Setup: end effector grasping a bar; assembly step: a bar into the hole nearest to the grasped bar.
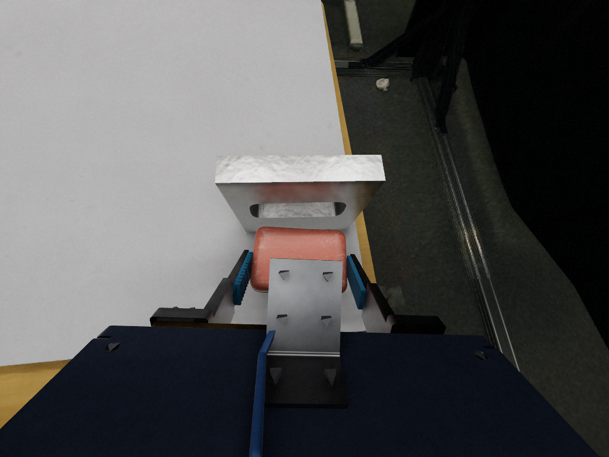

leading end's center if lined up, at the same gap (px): [298, 226]
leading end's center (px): [300, 231]
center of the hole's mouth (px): [297, 210]
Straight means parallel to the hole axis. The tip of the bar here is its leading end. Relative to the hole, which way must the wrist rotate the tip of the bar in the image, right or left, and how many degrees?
Left, 5 degrees
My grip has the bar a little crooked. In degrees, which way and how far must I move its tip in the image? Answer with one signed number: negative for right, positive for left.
5°
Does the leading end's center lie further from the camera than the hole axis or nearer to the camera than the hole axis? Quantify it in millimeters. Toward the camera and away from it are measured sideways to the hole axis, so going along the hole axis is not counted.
Unclear from this view: somewhere between 5.0 mm further and 15.0 mm further. I'd look again from closer, or from another side.
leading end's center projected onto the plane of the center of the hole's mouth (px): [299, 215]
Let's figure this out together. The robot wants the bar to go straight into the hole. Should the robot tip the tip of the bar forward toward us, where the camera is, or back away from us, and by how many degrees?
Forward toward us, 5 degrees.
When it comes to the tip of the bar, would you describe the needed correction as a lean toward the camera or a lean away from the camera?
Toward
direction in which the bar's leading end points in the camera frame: [0.03, -0.92, 0.38]
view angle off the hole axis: 68 degrees
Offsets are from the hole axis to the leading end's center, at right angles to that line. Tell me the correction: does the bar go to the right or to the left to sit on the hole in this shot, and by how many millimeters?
To the left, 1.5 millimeters
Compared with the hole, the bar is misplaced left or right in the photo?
Right
